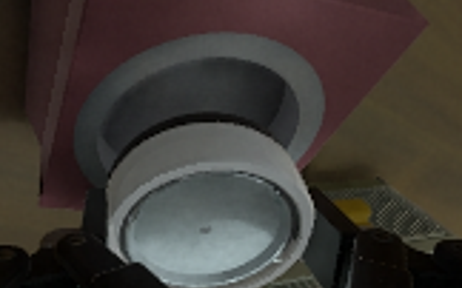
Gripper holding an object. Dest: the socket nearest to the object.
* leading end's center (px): [197, 188]
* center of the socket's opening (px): [197, 140]
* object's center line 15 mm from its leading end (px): [203, 215]
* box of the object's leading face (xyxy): [106, 110, 290, 247]
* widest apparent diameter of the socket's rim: 206 px
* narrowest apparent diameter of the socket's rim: 136 px
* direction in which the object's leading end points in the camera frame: [-0.03, -0.64, 0.77]
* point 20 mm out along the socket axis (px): [209, 184]
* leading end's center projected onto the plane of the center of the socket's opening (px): [194, 174]
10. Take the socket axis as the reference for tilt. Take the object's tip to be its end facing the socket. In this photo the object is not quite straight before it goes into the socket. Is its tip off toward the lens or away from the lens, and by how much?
Away from the lens, 11.3°
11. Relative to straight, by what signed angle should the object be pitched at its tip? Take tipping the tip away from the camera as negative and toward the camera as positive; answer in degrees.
+11.3°
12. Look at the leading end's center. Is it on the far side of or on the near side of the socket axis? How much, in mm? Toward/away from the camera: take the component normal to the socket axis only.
far side, 19.0 mm
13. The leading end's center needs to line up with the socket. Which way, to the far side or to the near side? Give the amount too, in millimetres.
near side, 19.0 mm
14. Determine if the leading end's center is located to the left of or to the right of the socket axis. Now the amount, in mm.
left, 4.3 mm
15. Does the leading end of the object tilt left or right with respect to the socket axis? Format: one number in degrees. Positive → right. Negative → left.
0.8
